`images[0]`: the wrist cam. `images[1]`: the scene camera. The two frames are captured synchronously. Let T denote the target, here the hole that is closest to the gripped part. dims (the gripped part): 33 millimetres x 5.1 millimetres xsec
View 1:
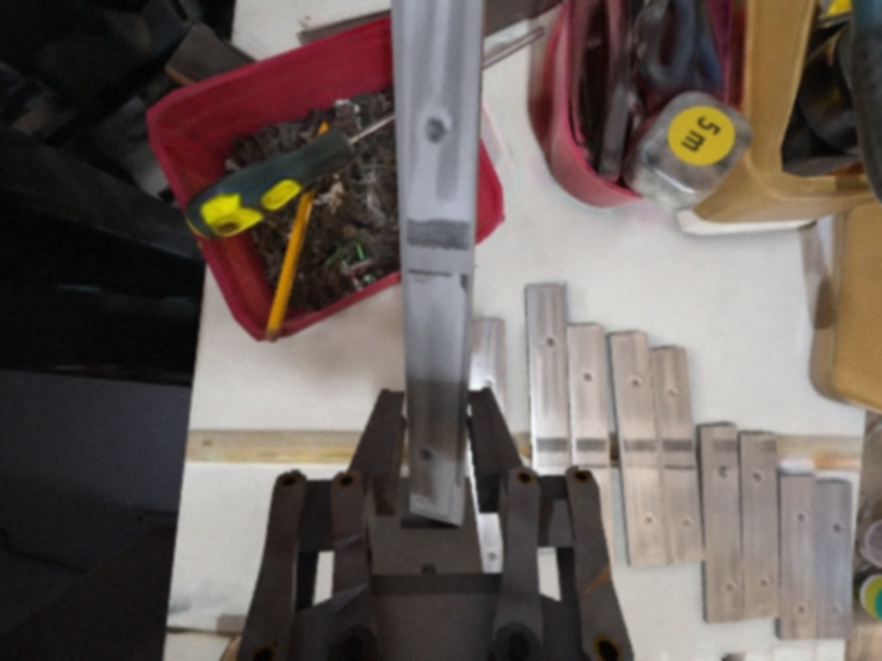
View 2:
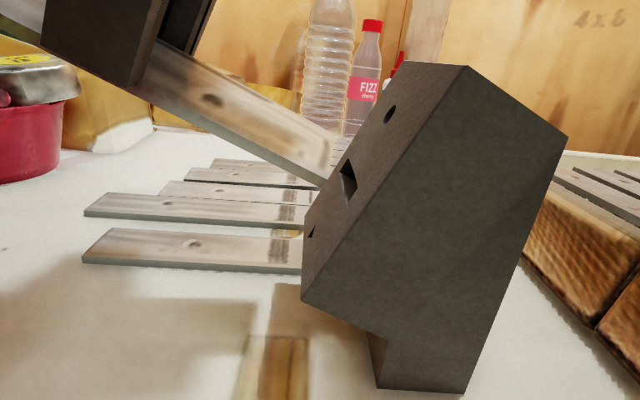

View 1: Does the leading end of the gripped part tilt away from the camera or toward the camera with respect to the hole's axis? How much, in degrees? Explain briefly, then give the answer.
If it were straight, the gripped part would be seen about 38° from end-on
It's seen about 39° from end-on
Its back end leans 39 - 38 = 1° away from the camera, so its leading end points toward the camera
=> toward, 1°

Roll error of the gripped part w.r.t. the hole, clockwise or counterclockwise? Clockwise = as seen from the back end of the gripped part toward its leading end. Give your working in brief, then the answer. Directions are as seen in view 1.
Across its leading end, its midline runs from (411, 508) to (462, 522)
Matched to the hole, that would run from (409, 515) to (463, 514)
So it's rolled about 18° clockwise
=> clockwise

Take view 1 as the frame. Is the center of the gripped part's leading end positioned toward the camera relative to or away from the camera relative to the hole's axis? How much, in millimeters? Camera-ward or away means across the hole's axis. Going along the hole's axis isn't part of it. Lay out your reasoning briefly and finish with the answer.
View 1: leading end at (436, 515), hole at (428, 522)
View 2: leading end at (329, 158), hole at (347, 178)
Let g be the gap along the axis, d the offset away from view 1's camera, and s the offset to the right in view 1
s ≈ 4.5 mm
In view 1 it looks 4.1 mm out along the axis: 0.6 g + 0.8 d - 0.01 s = 4.1
In view 2 it looks 10.3 mm out along the axis: 0.97 g + 0.07 d + 0.25 s = 10.3
Solving: g = 9.6 mm, d = -2.0 mm
=> toward, 2.0 mm

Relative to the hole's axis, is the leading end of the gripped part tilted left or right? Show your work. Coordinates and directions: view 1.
Leading end at (436, 515)
50 mm back along its center line: (436, 451)
If it were straight, that would be at (438, 452)
The difference has a component of 2.5 px left
At about 1.8 px/mm, that's 2.5 / 1.8 = 1.4 mm
Its back end leans asin(1.4 / 50) = 2° that way, so its leading end points right
=> right

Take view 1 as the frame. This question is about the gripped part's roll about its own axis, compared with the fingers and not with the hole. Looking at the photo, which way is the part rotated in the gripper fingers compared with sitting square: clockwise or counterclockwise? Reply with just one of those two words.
clockwise

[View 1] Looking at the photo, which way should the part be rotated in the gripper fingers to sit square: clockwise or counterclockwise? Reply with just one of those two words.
counterclockwise

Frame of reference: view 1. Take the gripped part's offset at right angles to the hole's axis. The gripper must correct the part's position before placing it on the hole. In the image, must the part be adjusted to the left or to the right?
To the left

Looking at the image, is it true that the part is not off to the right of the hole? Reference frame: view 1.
No
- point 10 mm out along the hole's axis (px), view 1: (429, 511)
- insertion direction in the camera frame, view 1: [-0.03, 0.91, 0.40]
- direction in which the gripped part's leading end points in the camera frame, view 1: [-0.01, 0.93, 0.38]
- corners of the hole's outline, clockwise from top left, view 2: (348, 156), (358, 186), (346, 205), (339, 172)
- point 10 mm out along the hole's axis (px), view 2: (326, 166)
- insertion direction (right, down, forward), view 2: [0.86, 0.46, 0.22]
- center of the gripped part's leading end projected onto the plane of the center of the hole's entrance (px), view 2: (349, 170)
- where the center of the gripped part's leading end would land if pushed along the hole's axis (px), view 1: (436, 526)

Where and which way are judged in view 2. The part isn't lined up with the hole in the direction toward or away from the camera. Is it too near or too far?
Too far

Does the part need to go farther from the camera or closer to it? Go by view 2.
Closer to the camera, by 3.8 mm.
